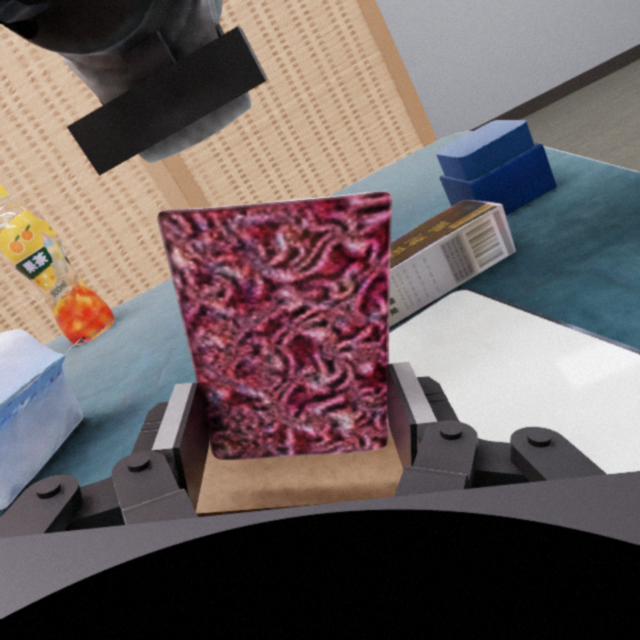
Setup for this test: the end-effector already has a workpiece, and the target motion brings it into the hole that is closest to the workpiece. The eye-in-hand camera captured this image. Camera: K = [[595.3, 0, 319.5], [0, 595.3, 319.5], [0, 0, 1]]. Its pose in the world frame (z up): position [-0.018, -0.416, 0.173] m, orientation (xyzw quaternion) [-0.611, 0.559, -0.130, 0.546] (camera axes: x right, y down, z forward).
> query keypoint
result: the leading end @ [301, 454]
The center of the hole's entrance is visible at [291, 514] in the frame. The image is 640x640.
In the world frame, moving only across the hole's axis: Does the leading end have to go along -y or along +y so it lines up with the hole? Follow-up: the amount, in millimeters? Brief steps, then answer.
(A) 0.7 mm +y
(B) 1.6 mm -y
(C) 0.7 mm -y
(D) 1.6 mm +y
Move right ≈ -5.1 mm, along [0.44, -0.80, -0.39]
Move farther from the camera ≈ -14.3 mm, along [0.90, 0.40, 0.20]
y: -5.1 × -0.8 + -14.3 × 0.4 = -1.6 mm
Answer: B

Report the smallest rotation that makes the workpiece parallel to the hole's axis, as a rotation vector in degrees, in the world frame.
[0, 1, 1]

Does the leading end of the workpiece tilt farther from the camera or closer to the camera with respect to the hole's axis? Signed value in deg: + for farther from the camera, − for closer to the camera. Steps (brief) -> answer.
If it were straight, the workpiece would be seen about 43° from end-on
It's seen about 42° from end-on
Its rear end leans 43 - 42 = 1° closer to the camera, so its leading end points farther from the camera
Answer: +1

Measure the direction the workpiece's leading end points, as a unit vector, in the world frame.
[0.02, 0.43, -0.90]

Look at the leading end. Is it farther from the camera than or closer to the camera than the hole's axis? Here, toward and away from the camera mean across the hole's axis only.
farther

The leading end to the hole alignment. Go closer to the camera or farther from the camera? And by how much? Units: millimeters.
closer, 14.3 mm
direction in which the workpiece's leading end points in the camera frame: [0.06, 0.82, 0.58]
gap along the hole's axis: 10.8 mm
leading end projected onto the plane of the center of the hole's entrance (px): [303, 477]
